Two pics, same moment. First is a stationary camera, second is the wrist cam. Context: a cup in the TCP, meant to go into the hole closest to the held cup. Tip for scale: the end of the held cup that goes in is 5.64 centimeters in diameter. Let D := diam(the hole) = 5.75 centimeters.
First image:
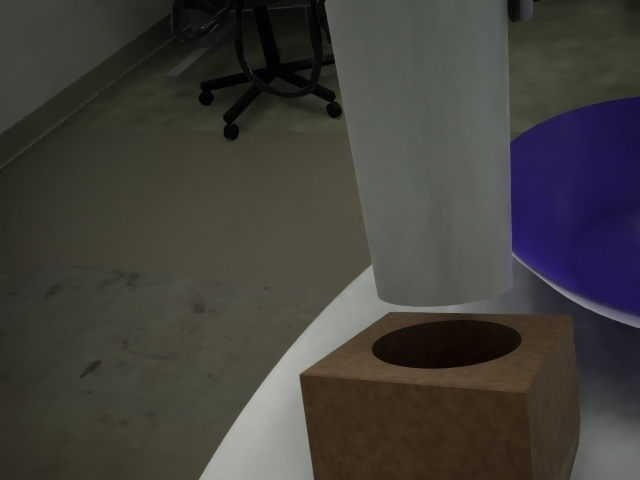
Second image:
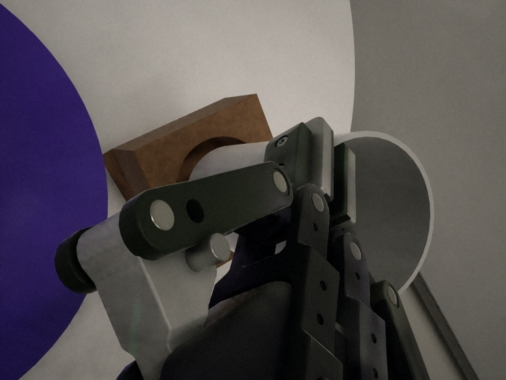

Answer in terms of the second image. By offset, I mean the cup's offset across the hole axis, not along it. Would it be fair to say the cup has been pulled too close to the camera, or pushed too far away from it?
pulled
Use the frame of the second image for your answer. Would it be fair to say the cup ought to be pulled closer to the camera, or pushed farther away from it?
pushed
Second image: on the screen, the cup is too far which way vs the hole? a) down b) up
a
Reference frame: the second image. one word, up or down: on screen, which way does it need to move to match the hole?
up
